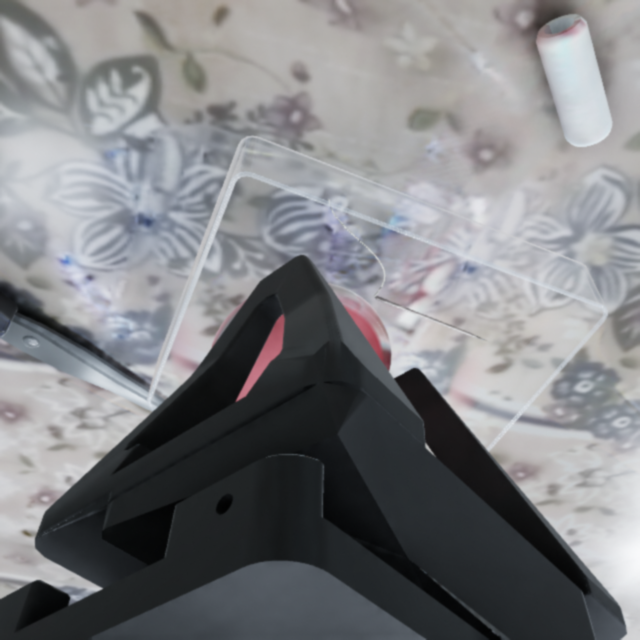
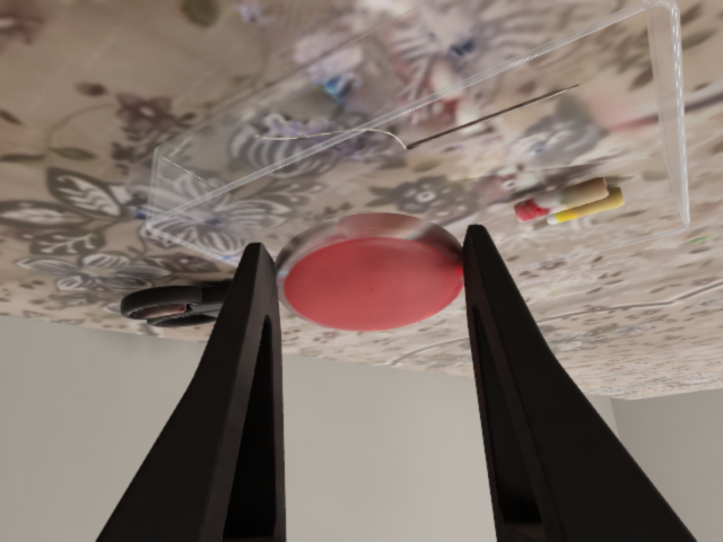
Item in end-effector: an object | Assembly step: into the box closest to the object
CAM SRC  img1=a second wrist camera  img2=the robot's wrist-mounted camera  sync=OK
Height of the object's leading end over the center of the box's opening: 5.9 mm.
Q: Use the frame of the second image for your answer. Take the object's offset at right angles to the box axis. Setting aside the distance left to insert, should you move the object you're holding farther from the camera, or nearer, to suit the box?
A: Nearer
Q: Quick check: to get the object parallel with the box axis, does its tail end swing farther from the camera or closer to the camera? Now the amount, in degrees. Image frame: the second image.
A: 12° farther
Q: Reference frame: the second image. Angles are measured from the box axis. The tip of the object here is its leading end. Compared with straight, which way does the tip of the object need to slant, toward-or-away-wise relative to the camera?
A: Toward the camera
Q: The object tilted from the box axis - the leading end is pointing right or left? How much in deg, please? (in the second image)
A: 1° left
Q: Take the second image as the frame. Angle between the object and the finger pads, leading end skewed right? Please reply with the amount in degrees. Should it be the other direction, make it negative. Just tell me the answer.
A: -1
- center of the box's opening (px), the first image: (364, 362)
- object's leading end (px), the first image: (300, 357)
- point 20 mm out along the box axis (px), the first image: (367, 415)
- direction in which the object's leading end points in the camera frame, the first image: [-0.16, -0.53, 0.83]
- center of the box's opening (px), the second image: (435, 227)
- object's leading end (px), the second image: (369, 270)
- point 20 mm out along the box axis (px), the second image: (445, 308)
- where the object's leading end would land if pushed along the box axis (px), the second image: (368, 249)
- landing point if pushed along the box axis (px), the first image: (300, 342)
